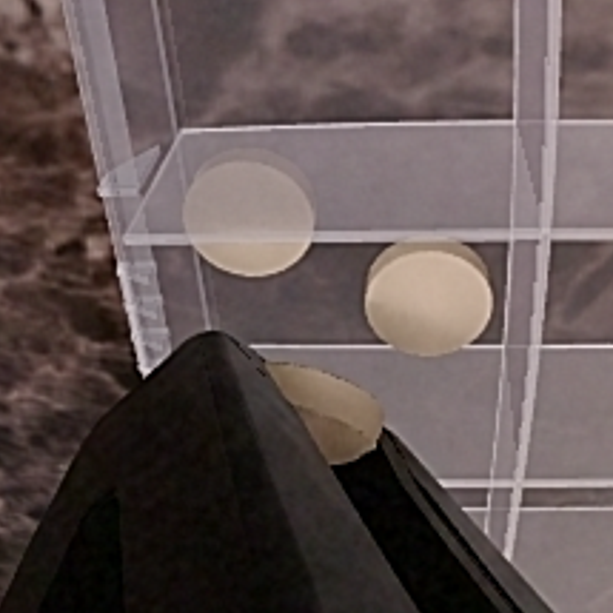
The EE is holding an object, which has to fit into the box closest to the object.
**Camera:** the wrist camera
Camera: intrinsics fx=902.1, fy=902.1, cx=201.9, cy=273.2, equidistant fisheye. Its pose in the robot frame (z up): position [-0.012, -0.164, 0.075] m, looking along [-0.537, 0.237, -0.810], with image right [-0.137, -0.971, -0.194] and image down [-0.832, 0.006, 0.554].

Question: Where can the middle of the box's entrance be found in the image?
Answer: (336, 374)
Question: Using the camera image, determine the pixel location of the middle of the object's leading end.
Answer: (308, 381)
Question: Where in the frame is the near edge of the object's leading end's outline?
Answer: (307, 346)
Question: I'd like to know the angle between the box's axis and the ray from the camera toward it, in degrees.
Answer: 40 degrees
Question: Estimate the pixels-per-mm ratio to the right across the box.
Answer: 12.7
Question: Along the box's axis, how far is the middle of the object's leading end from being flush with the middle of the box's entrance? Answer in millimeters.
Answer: 4.4 mm
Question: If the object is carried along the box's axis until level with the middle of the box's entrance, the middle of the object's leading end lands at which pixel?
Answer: (314, 344)
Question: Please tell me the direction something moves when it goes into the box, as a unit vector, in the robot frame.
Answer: [0.00, 0.00, -1.00]
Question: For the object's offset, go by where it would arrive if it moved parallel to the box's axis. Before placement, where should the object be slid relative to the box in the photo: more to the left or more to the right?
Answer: It should be slid more to the right.
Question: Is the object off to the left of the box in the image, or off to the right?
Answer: It's off to the left.
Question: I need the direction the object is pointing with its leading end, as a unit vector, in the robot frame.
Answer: [0.42, -0.17, -0.89]
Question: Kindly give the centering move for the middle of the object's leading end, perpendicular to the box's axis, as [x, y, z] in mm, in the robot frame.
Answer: [-3.0, -1.6, 0.0]
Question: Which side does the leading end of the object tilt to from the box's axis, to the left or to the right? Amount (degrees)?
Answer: right, 6 degrees
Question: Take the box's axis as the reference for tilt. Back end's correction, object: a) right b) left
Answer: a
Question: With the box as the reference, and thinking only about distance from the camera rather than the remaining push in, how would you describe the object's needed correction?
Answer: Further from the camera
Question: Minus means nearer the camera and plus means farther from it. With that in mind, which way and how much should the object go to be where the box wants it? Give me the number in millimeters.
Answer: +2.7 mm
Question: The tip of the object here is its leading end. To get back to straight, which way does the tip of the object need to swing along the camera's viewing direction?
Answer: Away from the camera
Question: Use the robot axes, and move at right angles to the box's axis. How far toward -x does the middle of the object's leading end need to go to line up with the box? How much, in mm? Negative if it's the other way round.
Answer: +3.0
